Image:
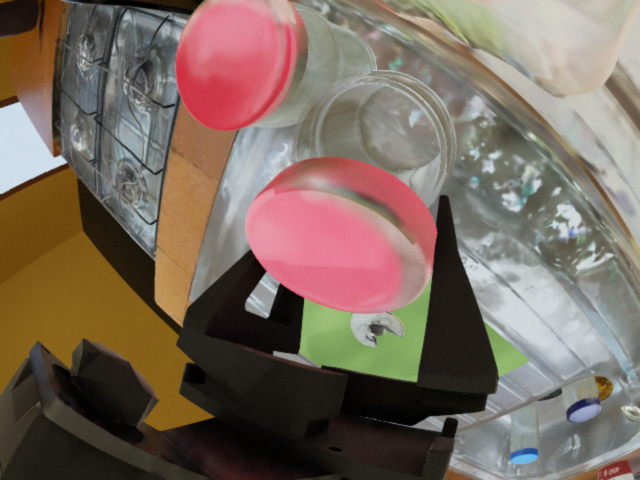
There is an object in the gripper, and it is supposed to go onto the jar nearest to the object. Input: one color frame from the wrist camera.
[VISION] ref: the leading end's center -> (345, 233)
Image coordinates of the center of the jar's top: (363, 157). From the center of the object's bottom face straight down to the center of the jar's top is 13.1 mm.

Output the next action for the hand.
Tilt the object's rear end 17° toward the top of the picture, pivoting on its leading end. Shift the object 2.2 mm right and 27.7 mm toward the top of the picture. Then guide it straight on.
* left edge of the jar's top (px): (290, 150)
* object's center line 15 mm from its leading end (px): (331, 261)
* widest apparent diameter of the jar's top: 162 px
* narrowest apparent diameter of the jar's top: 150 px
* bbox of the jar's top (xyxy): [291, 75, 446, 231]
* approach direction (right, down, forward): [0.40, -0.46, 0.79]
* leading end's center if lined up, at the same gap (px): (354, 165)
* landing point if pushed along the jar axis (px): (355, 219)
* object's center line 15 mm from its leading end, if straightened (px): (331, 252)
